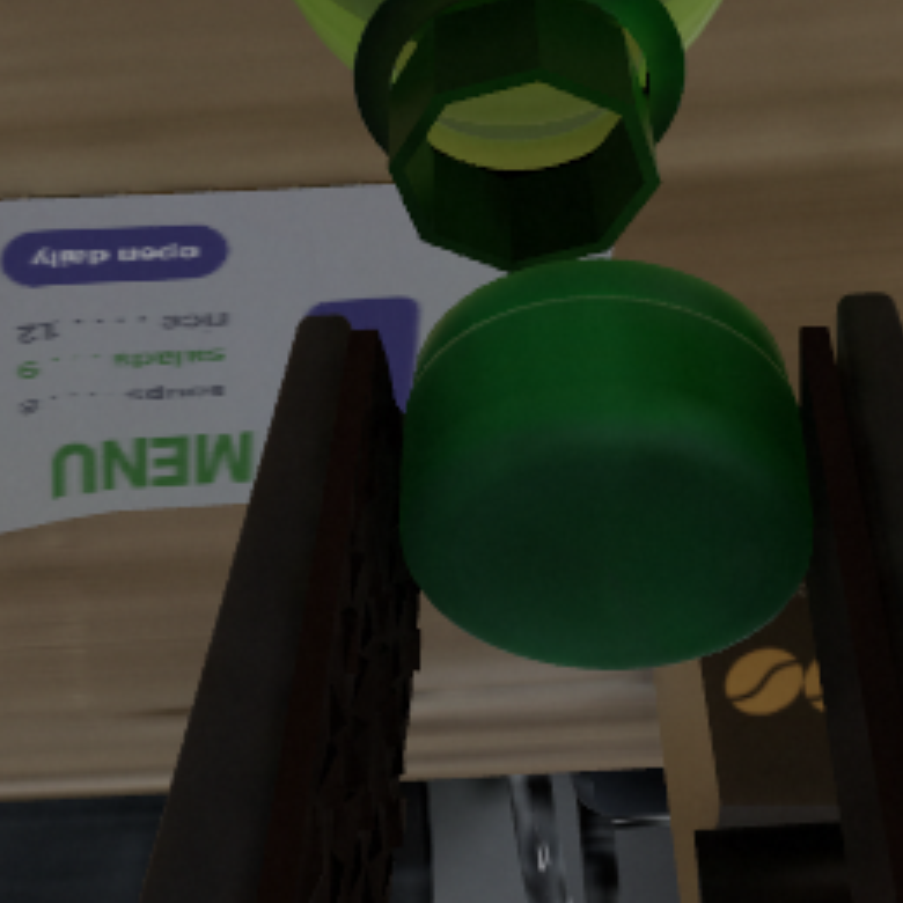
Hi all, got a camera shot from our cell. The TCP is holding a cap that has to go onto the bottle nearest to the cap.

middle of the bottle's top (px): (524, 176)
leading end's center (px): (598, 391)
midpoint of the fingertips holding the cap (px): (601, 434)
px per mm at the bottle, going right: 11.1
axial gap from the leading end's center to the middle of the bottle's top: 23.1 mm
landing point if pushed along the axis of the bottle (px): (577, 188)
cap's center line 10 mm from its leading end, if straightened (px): (610, 499)
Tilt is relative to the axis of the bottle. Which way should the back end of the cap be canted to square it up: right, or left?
It should be canted right.
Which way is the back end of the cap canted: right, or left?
It's canted left.
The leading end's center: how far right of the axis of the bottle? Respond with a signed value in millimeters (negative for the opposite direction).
4.7
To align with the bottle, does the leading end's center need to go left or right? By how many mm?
4.7 mm left
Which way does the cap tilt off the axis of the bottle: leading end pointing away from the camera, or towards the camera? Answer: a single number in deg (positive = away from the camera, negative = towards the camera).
0
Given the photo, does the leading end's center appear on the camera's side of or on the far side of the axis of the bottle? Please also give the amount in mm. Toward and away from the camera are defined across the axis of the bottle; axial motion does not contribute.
2.0 mm to the far side
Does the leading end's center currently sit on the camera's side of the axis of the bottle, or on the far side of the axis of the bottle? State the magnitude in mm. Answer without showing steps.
2.0 mm to the far side
